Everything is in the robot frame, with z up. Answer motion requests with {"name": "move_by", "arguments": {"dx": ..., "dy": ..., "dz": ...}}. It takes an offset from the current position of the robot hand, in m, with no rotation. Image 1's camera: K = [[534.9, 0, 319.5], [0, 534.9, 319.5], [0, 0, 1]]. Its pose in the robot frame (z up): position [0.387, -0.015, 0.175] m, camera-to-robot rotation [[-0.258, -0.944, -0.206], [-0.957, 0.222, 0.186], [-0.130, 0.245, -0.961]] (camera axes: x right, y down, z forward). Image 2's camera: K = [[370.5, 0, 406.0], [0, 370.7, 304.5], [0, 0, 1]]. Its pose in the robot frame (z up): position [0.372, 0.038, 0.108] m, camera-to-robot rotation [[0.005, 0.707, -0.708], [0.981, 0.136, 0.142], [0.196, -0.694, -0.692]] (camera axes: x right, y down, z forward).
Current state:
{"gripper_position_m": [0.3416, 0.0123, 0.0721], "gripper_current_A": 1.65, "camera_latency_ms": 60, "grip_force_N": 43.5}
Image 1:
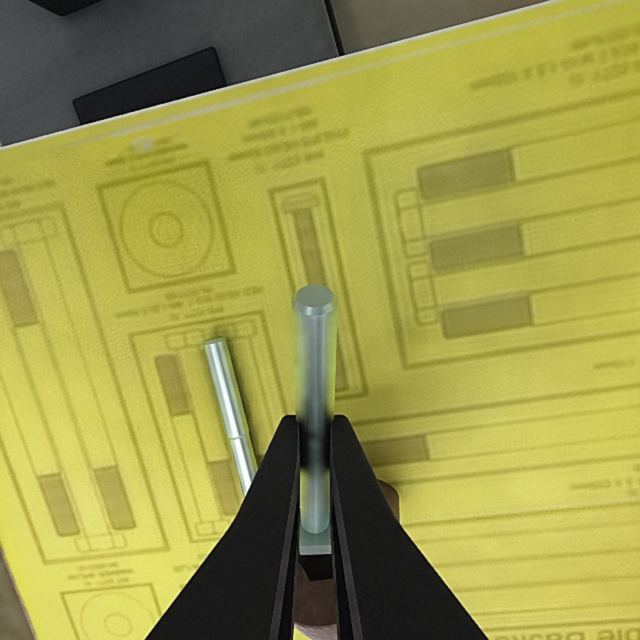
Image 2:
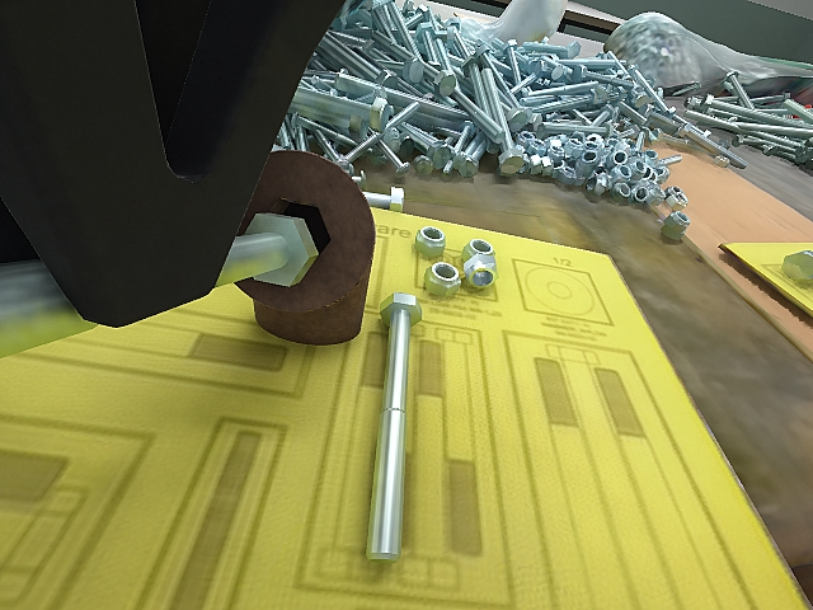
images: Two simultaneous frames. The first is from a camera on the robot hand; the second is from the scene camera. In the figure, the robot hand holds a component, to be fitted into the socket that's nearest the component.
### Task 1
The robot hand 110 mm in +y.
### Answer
{"name": "move_by", "arguments": {"dx": 0.0000, "dy": 0.1100, "dz": 0.0000}}
